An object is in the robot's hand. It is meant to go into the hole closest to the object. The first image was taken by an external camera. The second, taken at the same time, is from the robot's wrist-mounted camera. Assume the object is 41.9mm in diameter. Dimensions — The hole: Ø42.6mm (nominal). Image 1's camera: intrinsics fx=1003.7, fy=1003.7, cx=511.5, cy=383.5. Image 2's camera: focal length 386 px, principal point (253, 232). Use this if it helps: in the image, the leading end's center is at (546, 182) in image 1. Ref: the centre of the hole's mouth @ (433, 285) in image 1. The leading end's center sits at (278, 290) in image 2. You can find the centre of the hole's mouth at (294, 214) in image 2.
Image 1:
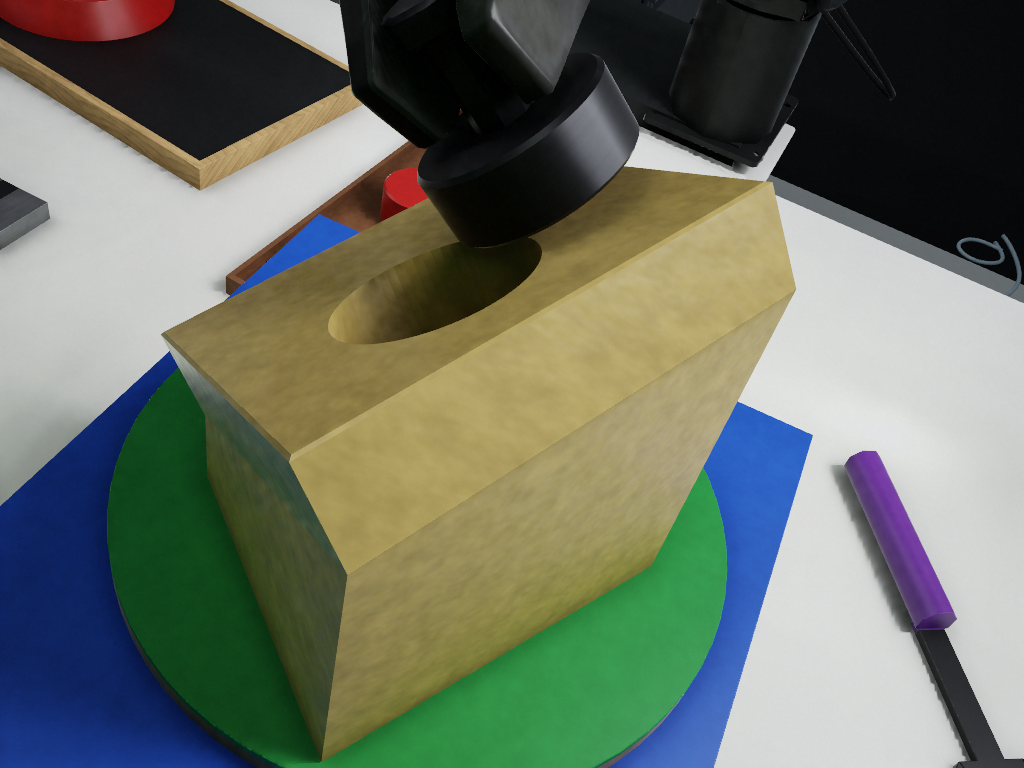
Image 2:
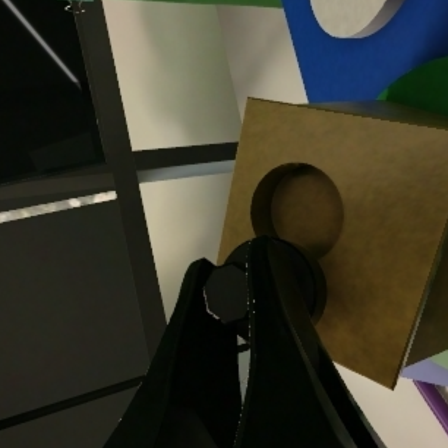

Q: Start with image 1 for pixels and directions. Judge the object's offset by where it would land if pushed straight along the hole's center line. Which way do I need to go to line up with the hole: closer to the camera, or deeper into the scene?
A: Closer to the camera.

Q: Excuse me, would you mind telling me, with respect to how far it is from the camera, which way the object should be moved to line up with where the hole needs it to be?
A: Nearer the camera

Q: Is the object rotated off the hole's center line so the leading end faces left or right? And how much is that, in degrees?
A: 13° right

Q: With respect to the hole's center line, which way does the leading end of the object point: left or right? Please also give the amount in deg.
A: 13° right

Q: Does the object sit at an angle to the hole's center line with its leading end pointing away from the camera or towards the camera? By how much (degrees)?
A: 4° away

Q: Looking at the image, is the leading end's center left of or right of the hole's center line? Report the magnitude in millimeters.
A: 27 mm right
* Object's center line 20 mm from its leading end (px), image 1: (493, 97)
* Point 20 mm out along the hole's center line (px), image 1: (394, 187)
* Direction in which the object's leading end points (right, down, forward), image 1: [0.52, 0.71, 0.48]
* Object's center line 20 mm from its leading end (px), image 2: (258, 291)
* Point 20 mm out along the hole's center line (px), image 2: (271, 217)
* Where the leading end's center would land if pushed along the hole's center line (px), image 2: (285, 286)
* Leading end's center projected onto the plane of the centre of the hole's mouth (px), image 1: (556, 212)
